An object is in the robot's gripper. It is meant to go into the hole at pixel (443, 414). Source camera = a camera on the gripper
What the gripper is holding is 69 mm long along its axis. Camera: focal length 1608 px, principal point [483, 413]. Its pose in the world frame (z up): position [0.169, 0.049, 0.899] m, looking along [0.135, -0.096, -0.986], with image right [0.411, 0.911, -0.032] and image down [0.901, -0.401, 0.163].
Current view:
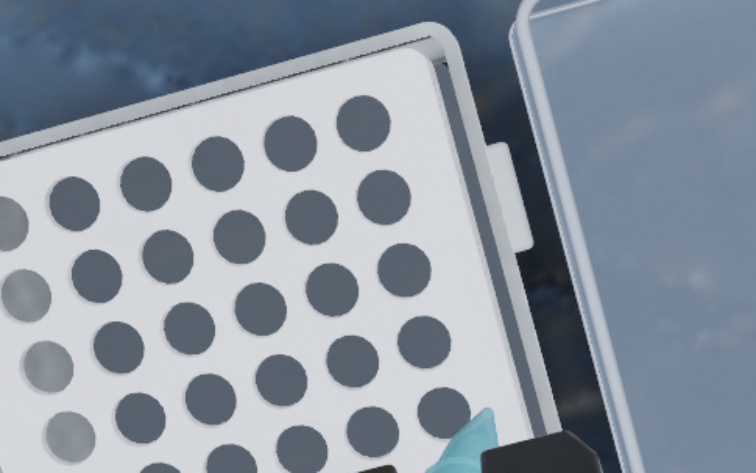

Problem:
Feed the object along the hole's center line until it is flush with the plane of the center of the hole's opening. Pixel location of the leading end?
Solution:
[491, 391]
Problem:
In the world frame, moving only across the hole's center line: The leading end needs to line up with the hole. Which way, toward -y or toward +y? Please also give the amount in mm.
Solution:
7.6 mm -y
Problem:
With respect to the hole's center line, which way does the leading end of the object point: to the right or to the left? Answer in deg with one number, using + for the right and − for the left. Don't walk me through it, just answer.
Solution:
1
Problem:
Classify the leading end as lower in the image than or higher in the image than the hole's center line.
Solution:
higher
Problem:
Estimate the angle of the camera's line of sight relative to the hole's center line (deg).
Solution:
10
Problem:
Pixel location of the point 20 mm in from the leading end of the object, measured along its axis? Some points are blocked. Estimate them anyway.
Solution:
[478, 439]
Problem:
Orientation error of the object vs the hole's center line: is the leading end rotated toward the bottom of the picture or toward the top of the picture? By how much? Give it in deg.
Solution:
1° down
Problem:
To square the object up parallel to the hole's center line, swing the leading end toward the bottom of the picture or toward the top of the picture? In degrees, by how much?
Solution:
1° up
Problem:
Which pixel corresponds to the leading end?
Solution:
[487, 413]
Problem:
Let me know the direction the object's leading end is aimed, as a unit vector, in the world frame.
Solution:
[0.02, 0.02, -1.00]
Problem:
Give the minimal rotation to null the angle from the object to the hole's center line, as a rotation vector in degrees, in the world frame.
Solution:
[-1, 1, 0]
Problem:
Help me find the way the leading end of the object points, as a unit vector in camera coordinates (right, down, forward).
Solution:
[0.06, -0.15, 0.99]
